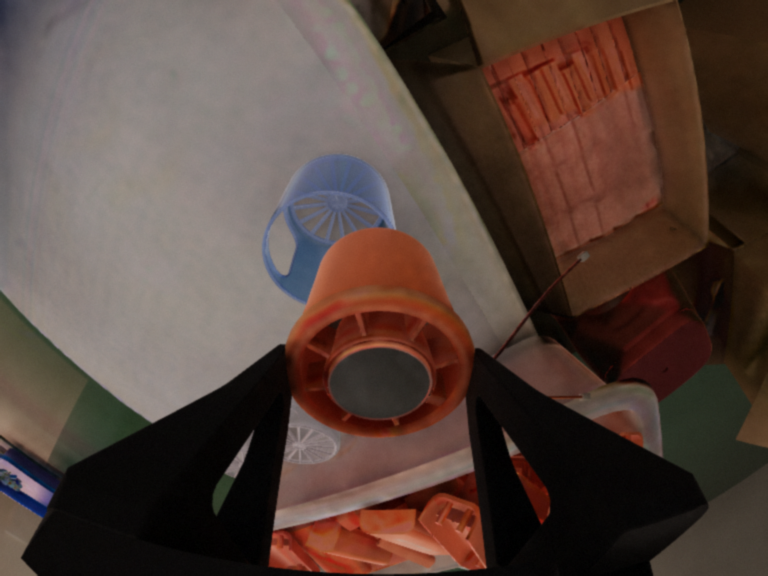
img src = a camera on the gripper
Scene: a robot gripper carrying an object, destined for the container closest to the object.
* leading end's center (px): (377, 283)
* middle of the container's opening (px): (329, 255)
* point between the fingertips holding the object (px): (379, 363)
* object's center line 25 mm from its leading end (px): (378, 318)
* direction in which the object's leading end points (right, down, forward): [-0.02, -0.51, 0.86]
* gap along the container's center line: 4.4 mm
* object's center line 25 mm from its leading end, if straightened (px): (379, 323)
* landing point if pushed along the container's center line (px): (377, 277)
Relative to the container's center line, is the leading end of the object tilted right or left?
right
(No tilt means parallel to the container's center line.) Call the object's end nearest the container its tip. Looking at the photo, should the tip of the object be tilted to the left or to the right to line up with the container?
To the left.
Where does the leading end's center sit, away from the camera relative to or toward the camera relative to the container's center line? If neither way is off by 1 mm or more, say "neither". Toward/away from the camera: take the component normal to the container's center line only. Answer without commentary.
away
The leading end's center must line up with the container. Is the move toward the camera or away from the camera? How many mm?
9.8 mm toward
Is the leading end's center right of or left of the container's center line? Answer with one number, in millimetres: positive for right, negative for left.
19.7
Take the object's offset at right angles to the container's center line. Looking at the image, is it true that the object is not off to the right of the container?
No
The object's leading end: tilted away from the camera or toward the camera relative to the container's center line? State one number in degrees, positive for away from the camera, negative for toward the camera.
6
